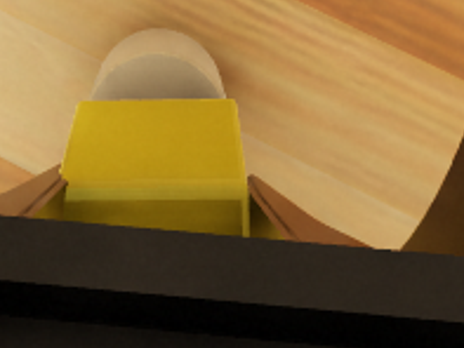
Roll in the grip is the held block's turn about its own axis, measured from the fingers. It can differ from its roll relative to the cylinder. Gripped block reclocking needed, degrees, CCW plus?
-5°
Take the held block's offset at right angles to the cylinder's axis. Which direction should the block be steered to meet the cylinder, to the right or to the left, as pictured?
It should be steered to the left.
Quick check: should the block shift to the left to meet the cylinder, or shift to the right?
It should shift to the left.
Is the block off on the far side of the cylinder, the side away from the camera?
Yes
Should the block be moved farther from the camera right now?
No
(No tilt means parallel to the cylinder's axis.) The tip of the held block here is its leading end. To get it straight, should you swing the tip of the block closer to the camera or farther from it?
farther
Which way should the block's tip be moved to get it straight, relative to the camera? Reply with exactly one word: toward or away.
away
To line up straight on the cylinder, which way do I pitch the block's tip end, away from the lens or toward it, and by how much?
Away from the lens, 13°
